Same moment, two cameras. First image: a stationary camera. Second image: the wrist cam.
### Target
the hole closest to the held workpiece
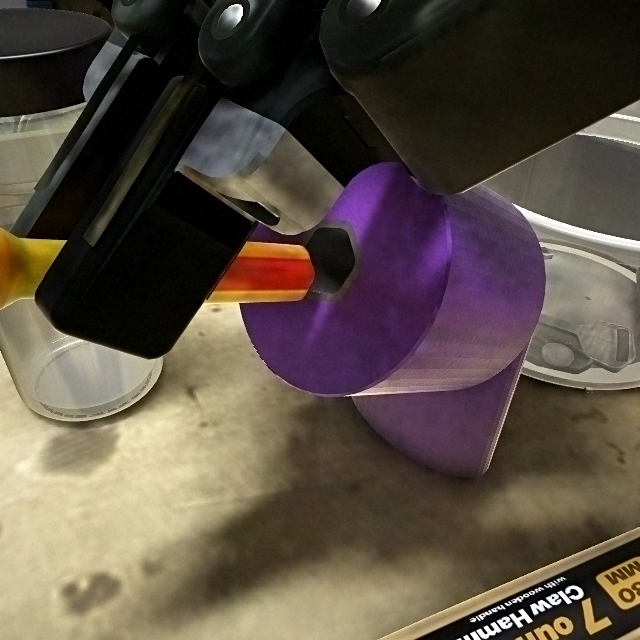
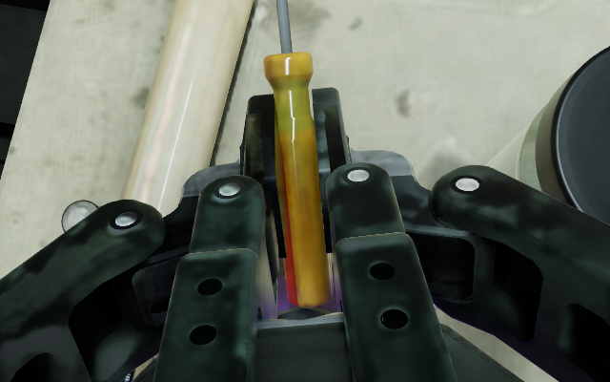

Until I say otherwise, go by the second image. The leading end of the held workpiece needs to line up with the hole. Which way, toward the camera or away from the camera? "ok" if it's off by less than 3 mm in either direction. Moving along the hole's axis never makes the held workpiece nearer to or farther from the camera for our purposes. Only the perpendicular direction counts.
Toward
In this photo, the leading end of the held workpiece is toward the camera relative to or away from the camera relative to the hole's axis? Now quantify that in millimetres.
Away, 4.6 mm
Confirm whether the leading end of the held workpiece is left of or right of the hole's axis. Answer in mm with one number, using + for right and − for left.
3.1
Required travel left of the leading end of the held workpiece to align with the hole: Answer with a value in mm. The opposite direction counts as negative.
3.1
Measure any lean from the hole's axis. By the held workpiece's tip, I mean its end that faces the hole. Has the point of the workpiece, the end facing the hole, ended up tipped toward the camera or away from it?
Toward the camera
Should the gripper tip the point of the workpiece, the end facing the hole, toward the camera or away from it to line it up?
Away from it
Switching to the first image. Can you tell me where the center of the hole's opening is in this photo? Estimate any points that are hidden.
(326, 260)
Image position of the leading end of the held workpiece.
(296, 272)
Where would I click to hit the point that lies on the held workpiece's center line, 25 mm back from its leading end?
(192, 270)
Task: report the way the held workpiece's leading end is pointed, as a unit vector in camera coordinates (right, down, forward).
[0.68, -0.05, 0.73]
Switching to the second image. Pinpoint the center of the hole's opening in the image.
(301, 323)
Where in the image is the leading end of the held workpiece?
(311, 300)
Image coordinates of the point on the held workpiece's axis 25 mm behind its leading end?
(301, 203)
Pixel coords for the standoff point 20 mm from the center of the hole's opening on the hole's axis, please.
(293, 249)
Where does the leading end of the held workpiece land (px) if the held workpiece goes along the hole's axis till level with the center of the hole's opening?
(312, 312)
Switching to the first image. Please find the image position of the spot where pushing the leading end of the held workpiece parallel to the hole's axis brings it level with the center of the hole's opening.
(307, 274)
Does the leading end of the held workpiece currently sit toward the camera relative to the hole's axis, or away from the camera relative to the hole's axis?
Away
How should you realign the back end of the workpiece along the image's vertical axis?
Tilt it up
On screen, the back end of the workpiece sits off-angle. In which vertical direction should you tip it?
Up
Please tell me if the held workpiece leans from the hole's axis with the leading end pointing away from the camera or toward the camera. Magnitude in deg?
Toward, 1°
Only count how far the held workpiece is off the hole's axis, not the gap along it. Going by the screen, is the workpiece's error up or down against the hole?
The error is down on the screen.
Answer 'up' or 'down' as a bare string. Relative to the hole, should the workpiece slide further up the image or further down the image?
up
